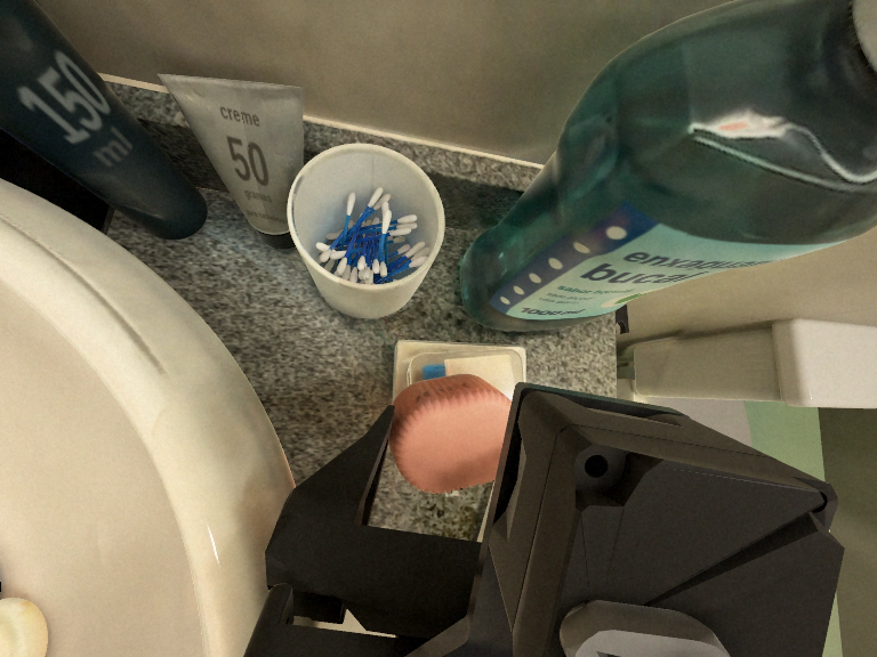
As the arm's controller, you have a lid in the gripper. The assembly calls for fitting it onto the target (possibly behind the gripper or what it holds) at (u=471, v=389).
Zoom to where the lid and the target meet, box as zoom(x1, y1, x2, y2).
zoom(330, 270, 650, 590)
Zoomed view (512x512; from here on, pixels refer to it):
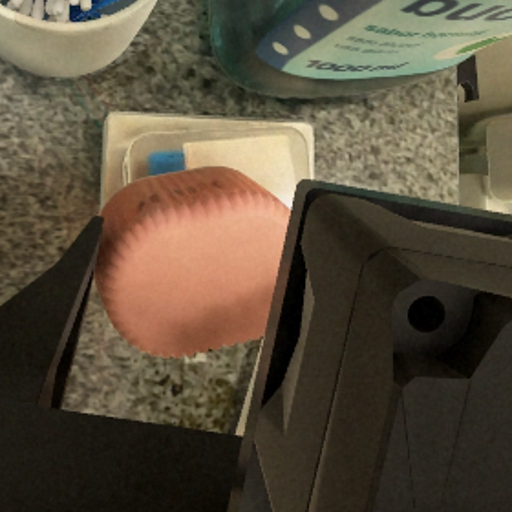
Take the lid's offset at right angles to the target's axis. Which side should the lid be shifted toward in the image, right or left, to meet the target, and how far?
Right, 23.4 mm
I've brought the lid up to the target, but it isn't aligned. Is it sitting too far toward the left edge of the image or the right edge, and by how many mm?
The left edge, 23.4 mm
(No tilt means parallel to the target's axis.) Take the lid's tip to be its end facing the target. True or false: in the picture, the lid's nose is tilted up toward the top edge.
True
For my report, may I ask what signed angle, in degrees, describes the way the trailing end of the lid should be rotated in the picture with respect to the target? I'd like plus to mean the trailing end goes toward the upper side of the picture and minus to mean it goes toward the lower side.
+9°
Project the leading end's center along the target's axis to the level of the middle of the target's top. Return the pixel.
(170, 232)
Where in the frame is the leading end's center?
(183, 238)
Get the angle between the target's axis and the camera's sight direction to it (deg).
17°
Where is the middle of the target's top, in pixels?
(226, 190)
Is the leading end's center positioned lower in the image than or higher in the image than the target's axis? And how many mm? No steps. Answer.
lower, 16.5 mm
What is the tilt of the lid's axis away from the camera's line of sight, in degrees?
20°
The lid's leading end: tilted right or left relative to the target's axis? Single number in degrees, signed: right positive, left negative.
-1
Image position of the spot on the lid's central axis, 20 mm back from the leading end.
(198, 254)
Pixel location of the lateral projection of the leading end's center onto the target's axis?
(245, 191)
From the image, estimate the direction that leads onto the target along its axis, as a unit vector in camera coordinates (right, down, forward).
[-0.20, 0.16, 0.97]
